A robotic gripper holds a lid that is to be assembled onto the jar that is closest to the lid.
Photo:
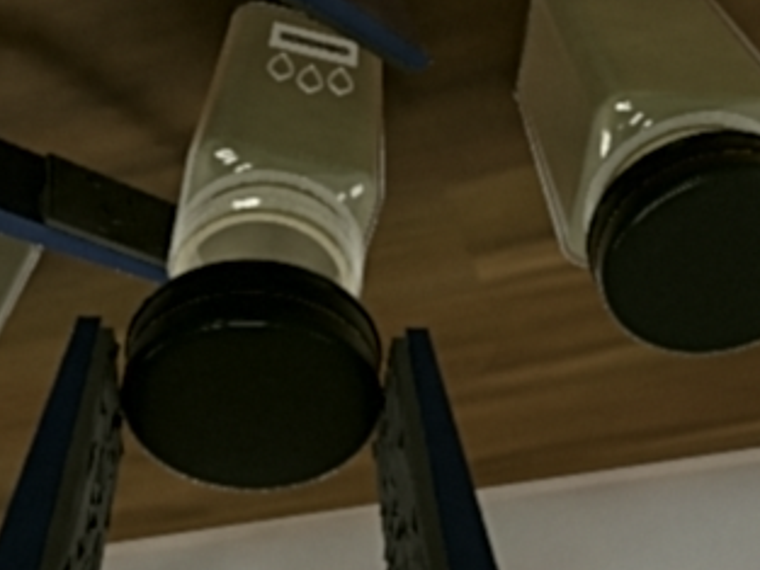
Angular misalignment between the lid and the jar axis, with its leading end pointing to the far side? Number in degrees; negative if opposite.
-5
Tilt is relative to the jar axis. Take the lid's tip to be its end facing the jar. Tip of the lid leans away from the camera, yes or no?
No
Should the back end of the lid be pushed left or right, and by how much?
Left, 4°
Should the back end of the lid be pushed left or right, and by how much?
Left, 4°
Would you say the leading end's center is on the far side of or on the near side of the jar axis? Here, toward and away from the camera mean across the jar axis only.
near side
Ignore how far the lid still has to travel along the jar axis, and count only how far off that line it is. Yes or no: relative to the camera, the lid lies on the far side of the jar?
No
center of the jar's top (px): [262, 291]
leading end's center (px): [254, 355]
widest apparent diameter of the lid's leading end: 257 px
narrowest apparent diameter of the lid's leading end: 181 px
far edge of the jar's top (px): [252, 361]
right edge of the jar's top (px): [354, 305]
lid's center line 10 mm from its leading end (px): [251, 401]
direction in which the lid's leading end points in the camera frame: [0.00, -0.67, 0.74]
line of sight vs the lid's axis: 45°
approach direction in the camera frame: [0.06, -0.60, 0.80]
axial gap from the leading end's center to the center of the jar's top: 30.1 mm
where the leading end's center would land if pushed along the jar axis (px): [270, 253]
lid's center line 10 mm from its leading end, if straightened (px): [247, 397]
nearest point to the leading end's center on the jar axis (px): [246, 396]
